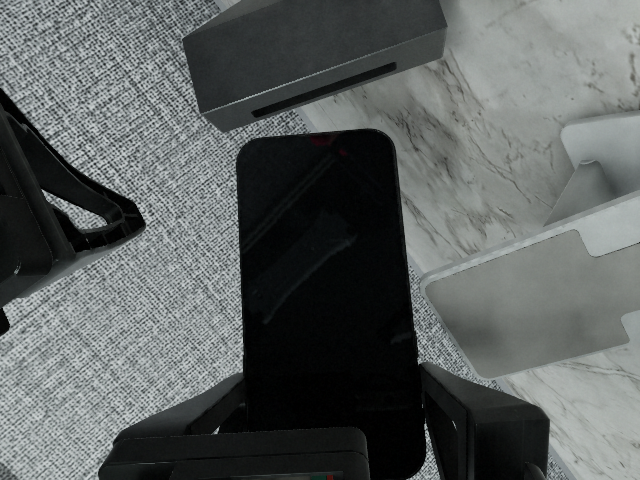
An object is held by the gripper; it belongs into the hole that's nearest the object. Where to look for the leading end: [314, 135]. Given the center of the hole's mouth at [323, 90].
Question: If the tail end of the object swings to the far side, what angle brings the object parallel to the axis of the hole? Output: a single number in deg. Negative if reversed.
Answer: 2
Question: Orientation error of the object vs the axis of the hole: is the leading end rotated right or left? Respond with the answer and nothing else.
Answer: right
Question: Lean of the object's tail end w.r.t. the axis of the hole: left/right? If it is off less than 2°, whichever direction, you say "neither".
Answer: left
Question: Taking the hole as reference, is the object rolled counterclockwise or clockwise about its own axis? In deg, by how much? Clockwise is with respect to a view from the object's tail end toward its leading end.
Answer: 8° clockwise
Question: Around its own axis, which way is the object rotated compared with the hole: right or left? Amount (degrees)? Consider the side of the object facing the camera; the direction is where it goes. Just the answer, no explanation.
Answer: 8° right
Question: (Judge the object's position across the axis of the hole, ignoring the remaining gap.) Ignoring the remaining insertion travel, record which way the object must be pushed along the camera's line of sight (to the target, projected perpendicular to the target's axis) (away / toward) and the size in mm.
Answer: Away, 7.9 mm
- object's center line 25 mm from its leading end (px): [317, 188]
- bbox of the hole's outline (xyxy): [251, 62, 396, 117]
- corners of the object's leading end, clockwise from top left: [248, 137], [379, 126], [377, 132], [251, 143]
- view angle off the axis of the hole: 64°
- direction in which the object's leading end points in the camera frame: [-0.07, -0.98, 0.17]
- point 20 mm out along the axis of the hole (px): [334, 129]
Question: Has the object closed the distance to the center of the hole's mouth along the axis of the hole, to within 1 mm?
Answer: no
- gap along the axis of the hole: 22.8 mm
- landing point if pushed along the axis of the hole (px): [301, 89]
